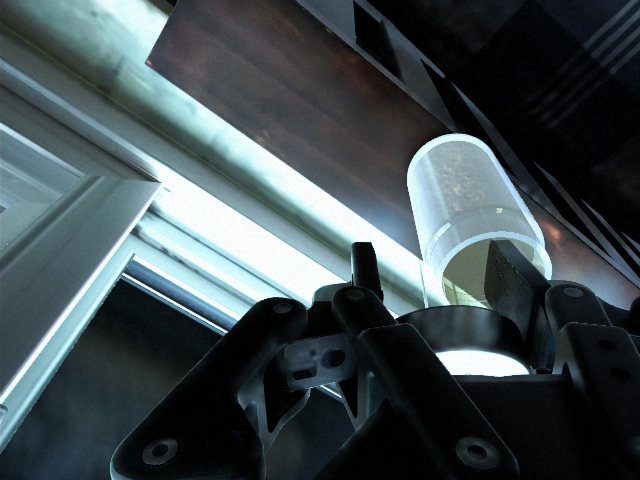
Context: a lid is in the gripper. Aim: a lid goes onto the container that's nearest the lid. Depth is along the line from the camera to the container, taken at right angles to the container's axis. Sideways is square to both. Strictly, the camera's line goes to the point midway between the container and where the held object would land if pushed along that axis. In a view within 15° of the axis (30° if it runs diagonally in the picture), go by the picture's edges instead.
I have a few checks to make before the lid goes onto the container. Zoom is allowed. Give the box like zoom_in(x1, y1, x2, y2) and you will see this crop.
zoom_in(280, 100, 640, 460)
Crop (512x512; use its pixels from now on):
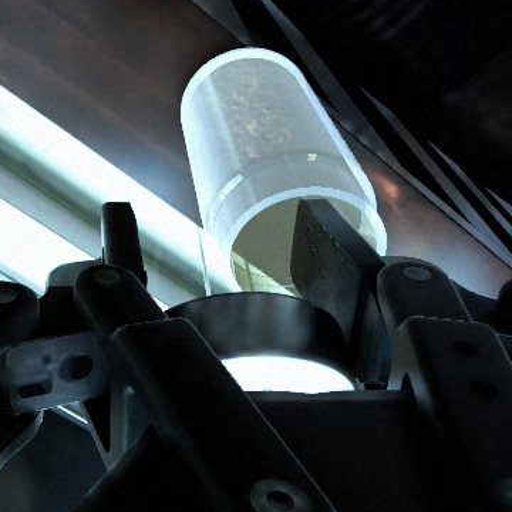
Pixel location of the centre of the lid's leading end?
[232, 348]
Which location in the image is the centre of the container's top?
[302, 255]
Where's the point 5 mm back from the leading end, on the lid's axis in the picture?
[236, 370]
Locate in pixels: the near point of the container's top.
[285, 190]
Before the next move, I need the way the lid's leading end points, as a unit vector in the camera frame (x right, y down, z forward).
[0.02, -0.75, 0.66]
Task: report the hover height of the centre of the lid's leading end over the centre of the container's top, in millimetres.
27 mm
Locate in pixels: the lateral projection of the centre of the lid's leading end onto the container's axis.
[334, 332]
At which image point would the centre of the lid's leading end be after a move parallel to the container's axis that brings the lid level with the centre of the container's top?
[215, 270]
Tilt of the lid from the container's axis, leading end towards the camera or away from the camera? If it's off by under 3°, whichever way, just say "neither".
towards
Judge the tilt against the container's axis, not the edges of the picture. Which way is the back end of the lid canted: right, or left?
It's canted left.
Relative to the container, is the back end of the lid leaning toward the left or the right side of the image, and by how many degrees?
Toward the left side, 4 degrees
